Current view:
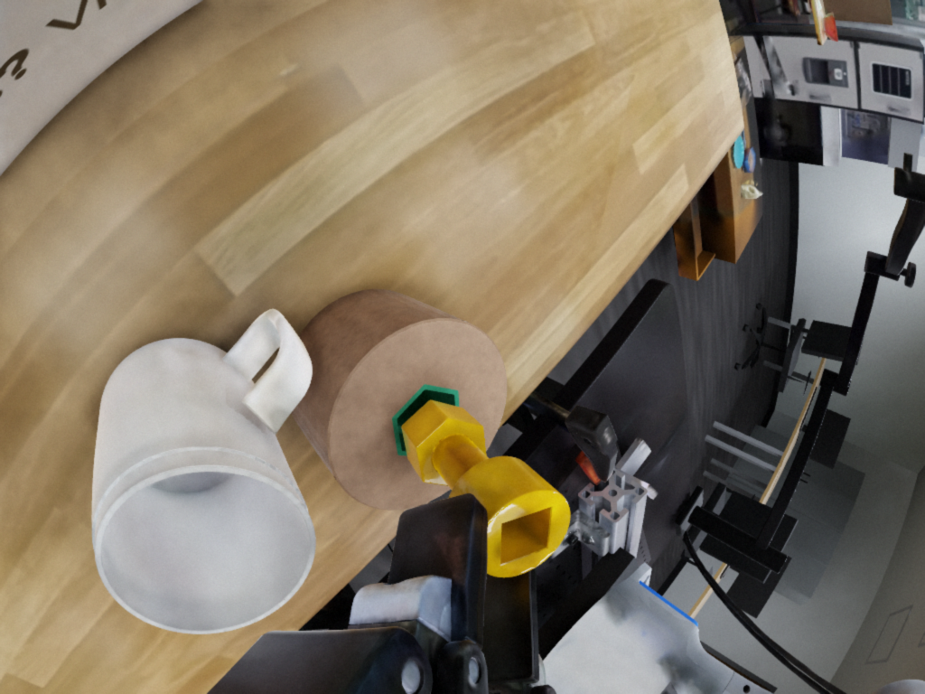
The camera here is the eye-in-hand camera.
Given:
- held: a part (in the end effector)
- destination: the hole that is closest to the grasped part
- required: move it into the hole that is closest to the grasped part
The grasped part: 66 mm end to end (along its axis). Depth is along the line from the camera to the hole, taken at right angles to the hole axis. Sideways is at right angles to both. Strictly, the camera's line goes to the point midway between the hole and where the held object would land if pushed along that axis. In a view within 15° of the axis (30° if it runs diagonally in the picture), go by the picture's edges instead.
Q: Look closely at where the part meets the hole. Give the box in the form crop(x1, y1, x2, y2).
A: crop(310, 280, 620, 590)
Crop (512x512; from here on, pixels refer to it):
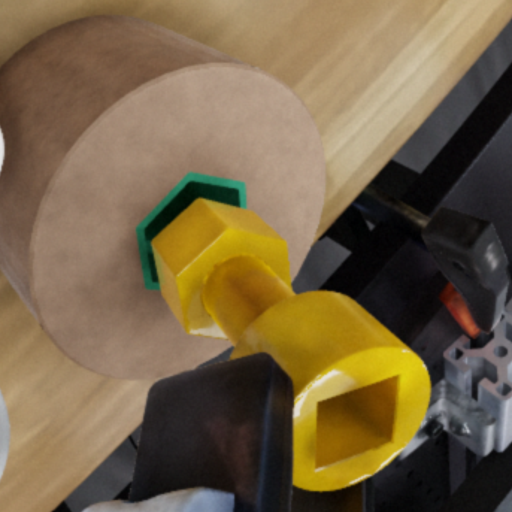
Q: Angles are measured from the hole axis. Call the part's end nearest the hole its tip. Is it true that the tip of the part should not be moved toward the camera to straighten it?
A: No
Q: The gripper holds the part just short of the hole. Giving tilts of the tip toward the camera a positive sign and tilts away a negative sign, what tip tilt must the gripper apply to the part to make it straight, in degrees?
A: +14°
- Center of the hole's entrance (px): (195,235)
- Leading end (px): (207,253)
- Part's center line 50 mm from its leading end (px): (308,372)
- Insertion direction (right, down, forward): [-0.61, -0.31, 0.73]
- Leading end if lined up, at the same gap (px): (211,248)
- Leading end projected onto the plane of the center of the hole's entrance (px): (191,240)
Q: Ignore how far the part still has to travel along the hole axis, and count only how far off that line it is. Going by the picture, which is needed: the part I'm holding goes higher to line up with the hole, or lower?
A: higher
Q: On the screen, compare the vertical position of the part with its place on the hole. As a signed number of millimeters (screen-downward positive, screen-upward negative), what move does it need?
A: -2 mm
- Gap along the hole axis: 7 mm
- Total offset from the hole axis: 2 mm
